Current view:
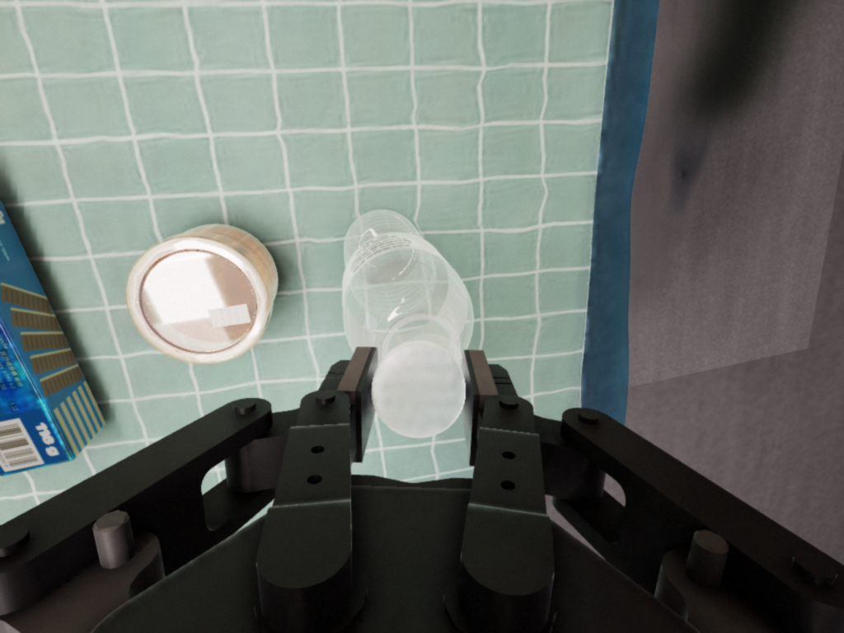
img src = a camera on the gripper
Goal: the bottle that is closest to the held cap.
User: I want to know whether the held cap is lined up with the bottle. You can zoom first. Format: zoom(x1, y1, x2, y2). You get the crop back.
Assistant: zoom(340, 300, 490, 450)
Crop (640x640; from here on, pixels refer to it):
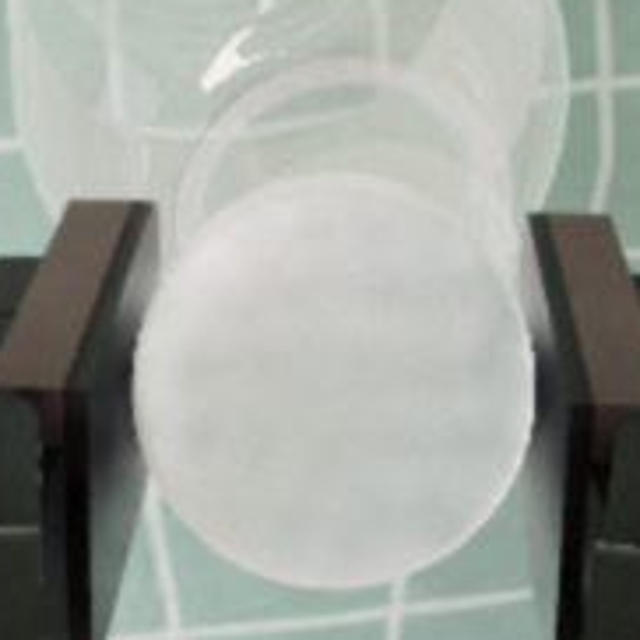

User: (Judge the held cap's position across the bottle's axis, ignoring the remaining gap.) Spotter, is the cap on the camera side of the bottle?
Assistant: No

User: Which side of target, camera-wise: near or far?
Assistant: Far.

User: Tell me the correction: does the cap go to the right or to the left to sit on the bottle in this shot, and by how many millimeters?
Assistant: To the right, 4.7 millimeters

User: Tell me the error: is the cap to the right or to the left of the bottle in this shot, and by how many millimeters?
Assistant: To the left, 4.7 millimeters

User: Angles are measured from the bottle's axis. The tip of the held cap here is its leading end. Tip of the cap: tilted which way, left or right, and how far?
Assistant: 3° to the right

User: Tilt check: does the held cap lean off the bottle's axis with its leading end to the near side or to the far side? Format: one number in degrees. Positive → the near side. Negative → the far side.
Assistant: -20

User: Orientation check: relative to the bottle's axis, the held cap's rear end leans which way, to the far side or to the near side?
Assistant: Near side

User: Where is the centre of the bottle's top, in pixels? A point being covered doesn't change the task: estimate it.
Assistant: (370, 285)

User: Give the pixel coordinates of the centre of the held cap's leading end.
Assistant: (335, 359)

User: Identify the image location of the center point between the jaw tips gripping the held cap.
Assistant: (337, 350)

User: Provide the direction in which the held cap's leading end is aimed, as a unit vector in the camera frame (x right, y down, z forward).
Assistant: [0.00, -0.03, 1.00]

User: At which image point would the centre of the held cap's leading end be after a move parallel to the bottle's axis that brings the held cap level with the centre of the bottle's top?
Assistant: (320, 313)
